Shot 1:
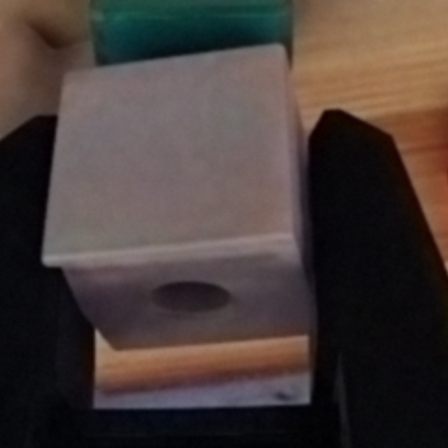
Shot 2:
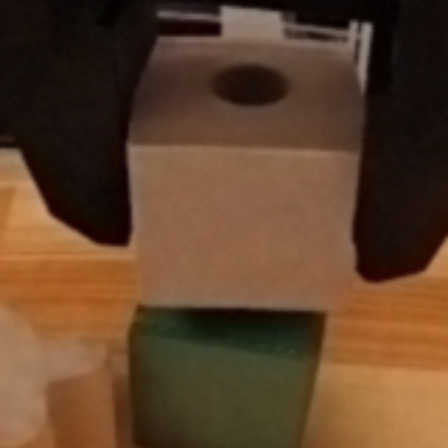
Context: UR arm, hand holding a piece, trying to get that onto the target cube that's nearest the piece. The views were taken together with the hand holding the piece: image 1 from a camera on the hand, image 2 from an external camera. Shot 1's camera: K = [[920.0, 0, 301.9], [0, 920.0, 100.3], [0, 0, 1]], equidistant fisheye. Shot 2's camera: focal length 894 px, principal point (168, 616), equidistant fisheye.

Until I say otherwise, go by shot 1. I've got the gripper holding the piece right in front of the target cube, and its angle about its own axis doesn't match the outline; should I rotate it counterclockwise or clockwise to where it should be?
Rotate it 10° clockwise.

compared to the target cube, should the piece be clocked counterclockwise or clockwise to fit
clockwise

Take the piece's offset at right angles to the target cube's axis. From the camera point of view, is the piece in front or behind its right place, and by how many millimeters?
In front, 0.8 mm

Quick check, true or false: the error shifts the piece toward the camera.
True

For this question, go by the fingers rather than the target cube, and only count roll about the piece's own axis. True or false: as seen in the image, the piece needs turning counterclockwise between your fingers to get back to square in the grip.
False

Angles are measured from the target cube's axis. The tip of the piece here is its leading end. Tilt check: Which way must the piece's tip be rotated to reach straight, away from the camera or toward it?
The tip must be rotated 6° away from the camera.

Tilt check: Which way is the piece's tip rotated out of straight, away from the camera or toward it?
The tip is rotated 6° toward the camera.
